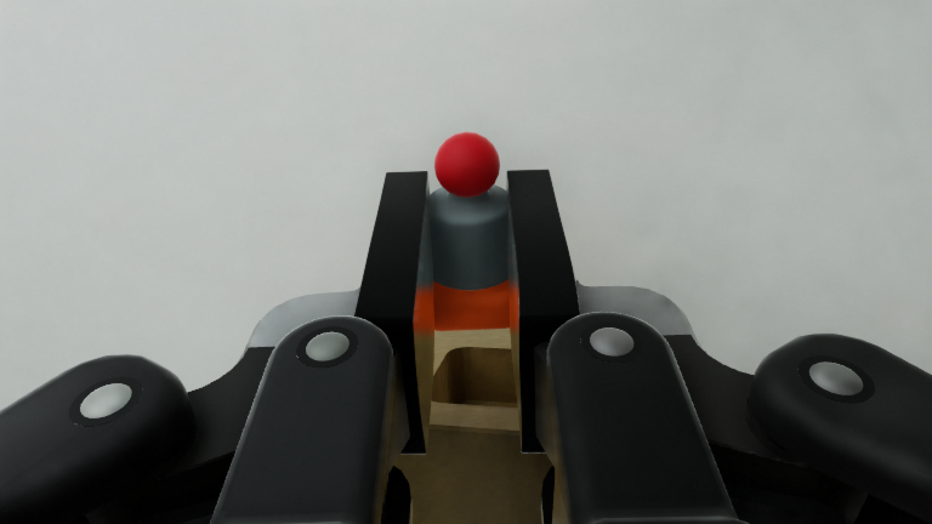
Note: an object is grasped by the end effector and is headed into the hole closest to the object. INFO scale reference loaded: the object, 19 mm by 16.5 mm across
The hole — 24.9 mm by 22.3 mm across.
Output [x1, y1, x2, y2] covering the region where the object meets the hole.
[240, 64, 700, 524]
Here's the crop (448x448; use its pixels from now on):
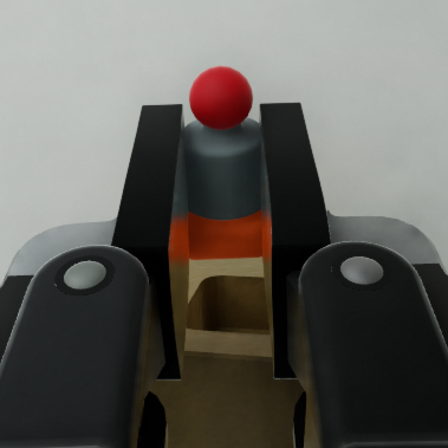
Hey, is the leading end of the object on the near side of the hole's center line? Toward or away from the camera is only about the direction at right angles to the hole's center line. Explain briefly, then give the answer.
Leading end at [225, 231], hole at [248, 302]
Gap along the axis ≈ 15.1 mm
Pushed straight in, it lands at [228, 309]
Its miss has a component of 6.8 px to the near side
Scale that way ≈ 2.29 px/mm
Offset = 6.8 / 2.29 = 3.0 mm
Answer: Yes
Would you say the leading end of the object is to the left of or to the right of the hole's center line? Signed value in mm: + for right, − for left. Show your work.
Leading end at [225, 231], hole at [248, 302]
Gap along the axis ≈ 15.1 mm
Pushed straight in, it lands at [228, 309]
Its miss has a component of 19.8 px left
Scale that way ≈ 5.33 px/mm
Offset = 19.8 / 5.33 = 3.7 mm
Answer: -3.7
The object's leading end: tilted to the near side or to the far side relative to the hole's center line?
Far side
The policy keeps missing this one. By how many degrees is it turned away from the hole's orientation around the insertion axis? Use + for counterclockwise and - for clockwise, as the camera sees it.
12°
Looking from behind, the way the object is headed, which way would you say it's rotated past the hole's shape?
Counterclockwise.
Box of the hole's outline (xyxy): [173, 274, 310, 337]
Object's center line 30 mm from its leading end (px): [218, 74]
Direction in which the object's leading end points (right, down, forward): [0.04, 0.83, 0.55]
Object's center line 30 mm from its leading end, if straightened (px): [220, 60]
